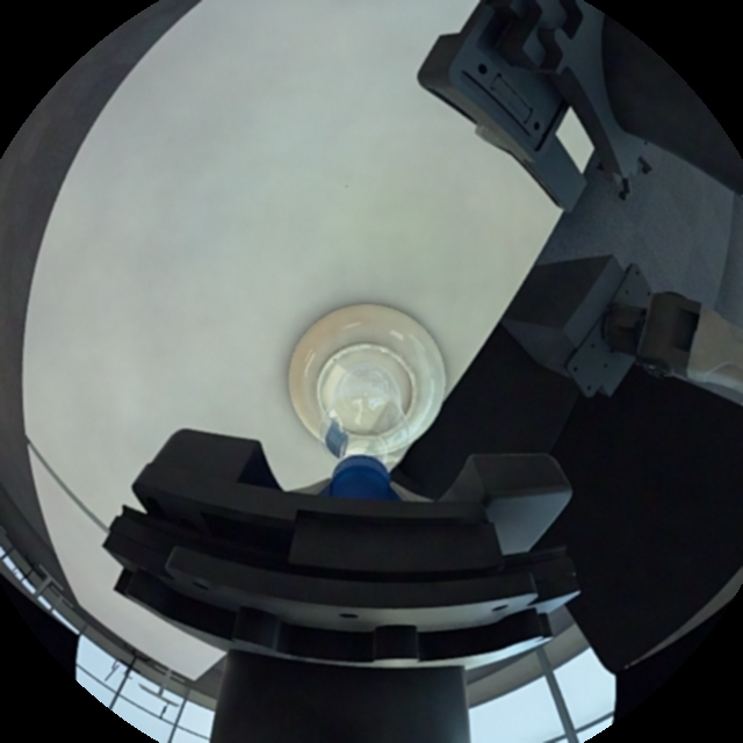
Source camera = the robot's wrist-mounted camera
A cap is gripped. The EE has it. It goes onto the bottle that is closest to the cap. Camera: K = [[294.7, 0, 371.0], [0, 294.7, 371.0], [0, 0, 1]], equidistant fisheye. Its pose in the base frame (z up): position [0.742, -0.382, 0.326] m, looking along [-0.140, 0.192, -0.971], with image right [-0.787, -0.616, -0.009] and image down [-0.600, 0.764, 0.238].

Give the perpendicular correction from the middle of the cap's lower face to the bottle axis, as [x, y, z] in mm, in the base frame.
[1.4, -1.8, 0.0]
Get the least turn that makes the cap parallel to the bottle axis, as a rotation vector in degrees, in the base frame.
[-6, -5, 0]
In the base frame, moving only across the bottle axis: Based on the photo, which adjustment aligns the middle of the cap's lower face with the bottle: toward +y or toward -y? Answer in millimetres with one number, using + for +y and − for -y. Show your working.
Move to the right ≈ -0.1 mm, along [-0.83, -0.56, 0.00]
Move further from the camera ≈ -2.2 mm, along [-0.56, 0.83, 0.00]
y: -0.1 × -0.56 + -2.2 × 0.83 = -1.8 mm
So: -1.8
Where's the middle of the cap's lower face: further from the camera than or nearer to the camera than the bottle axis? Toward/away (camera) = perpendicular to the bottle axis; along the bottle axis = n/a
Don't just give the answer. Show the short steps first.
Leading end at (360, 480), bottle at (361, 466)
Gap along the axis ≈ 11.1 mm
Pushed straight on, it lands at (361, 469)
Its miss has a component of 3.2 px further from the camera
Scale that way ≈ 1.43 px/mm
Offset = 3.2 / 1.43 = 2.2 mm
So: Further
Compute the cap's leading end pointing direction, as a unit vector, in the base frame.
[-0.09, 0.11, -0.99]
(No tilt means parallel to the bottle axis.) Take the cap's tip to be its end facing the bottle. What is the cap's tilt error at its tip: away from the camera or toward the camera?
The tip is off by 8° away from the camera.
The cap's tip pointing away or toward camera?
away
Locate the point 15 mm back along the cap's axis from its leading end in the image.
(359, 493)
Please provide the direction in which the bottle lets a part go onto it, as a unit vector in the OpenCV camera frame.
[0.01, -0.24, 0.97]
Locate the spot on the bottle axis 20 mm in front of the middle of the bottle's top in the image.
(360, 486)
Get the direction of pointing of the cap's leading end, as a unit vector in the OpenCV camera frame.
[0.01, -0.10, 1.00]
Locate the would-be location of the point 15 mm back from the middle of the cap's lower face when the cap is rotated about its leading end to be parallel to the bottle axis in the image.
(359, 497)
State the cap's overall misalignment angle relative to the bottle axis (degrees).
8°
